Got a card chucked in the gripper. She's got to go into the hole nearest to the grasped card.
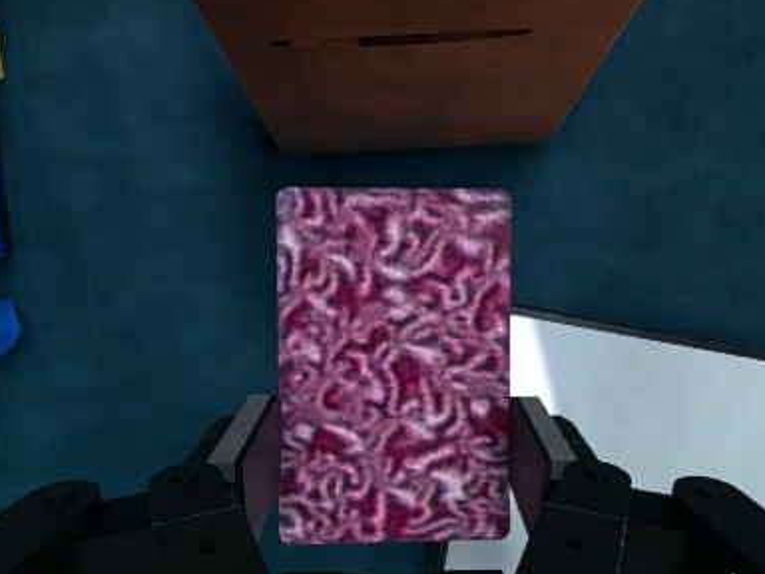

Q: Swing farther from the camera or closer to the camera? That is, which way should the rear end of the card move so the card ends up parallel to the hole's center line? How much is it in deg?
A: closer, 4°
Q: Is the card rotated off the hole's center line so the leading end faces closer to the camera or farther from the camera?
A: closer
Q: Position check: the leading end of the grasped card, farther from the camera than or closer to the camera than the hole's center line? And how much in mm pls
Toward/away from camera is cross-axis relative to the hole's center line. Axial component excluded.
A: farther, 10 mm
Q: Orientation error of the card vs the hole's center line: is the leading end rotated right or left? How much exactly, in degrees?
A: right, 4°
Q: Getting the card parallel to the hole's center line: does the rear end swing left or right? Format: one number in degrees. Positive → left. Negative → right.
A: -4
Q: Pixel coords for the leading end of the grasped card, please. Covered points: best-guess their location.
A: (394, 188)
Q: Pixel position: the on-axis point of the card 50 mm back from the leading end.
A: (395, 391)
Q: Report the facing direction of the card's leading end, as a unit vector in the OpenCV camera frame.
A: [0.00, -1.00, -0.03]
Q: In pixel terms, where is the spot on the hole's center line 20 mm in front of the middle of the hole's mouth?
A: (407, 126)
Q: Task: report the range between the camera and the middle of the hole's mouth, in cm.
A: 15.9 cm
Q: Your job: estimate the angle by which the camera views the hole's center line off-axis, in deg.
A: 62°
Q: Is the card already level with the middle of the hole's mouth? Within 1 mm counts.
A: no
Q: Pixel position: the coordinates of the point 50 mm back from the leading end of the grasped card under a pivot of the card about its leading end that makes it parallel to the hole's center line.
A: (410, 392)
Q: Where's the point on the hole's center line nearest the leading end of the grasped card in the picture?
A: (411, 174)
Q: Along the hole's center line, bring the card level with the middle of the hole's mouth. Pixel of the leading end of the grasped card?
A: (385, 62)
